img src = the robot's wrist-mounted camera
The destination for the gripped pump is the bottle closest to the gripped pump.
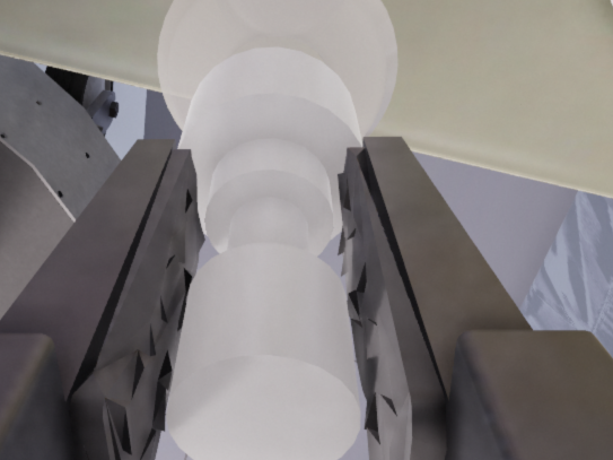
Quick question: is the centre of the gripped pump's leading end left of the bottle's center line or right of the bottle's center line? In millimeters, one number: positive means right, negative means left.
-0.4
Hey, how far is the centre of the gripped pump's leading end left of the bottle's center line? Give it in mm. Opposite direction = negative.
0.4
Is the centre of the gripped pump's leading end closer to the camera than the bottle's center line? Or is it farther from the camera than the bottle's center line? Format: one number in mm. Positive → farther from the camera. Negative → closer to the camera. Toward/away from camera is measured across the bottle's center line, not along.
0.6
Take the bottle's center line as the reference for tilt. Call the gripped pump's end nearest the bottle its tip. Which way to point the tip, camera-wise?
Away from the camera.
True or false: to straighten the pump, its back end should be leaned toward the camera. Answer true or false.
true
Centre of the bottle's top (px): (276, 89)
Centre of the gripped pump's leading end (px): (272, 124)
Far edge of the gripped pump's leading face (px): (269, 191)
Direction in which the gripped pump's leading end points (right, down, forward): [0.03, -0.54, 0.84]
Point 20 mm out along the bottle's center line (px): (274, 134)
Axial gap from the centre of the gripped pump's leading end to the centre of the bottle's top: 14.7 mm
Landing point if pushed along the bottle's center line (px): (273, 92)
